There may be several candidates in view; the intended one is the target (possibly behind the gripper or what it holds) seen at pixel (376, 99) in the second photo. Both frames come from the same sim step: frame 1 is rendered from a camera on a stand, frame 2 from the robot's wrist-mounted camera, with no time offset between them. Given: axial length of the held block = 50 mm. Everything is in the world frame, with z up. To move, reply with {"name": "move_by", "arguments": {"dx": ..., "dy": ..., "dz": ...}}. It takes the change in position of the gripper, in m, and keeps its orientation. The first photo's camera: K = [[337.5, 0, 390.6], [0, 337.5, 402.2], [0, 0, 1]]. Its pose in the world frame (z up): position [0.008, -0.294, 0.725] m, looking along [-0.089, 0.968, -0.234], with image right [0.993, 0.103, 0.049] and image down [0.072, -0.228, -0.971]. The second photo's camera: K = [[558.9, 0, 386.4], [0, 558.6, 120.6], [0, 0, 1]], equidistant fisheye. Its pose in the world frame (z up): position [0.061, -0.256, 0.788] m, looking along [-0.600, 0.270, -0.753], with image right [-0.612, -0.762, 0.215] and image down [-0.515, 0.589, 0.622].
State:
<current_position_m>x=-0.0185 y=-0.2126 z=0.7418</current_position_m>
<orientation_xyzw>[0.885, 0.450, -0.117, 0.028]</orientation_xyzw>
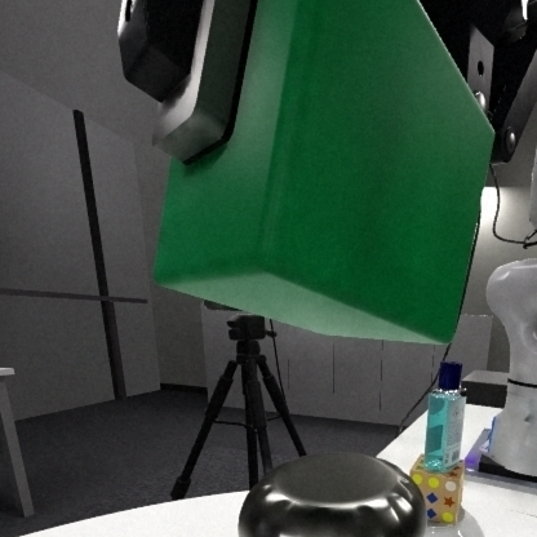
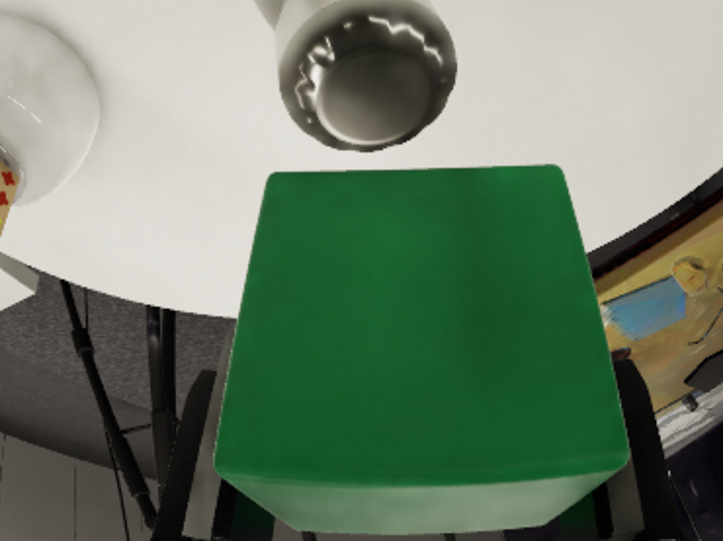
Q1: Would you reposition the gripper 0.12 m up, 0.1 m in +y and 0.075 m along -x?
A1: {"name": "move_by", "arguments": {"dx": -0.0750, "dy": 0.1000, "dz": 0.1200}}
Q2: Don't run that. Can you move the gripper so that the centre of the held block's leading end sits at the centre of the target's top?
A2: {"name": "move_by", "arguments": {"dx": 0.0092, "dy": -0.0068, "dz": -0.0350}}
